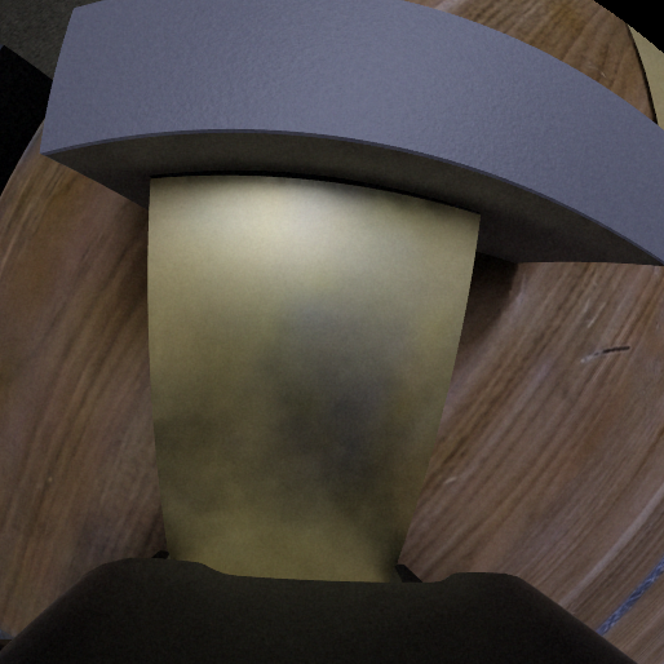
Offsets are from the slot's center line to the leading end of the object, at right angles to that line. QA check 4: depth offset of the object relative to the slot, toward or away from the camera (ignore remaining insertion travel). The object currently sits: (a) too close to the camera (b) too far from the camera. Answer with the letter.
a

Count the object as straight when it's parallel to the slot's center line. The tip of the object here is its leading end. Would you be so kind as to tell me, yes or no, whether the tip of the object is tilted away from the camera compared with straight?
No

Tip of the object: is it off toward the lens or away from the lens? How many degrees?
Toward the lens, 6°

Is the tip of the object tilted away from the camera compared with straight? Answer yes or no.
no
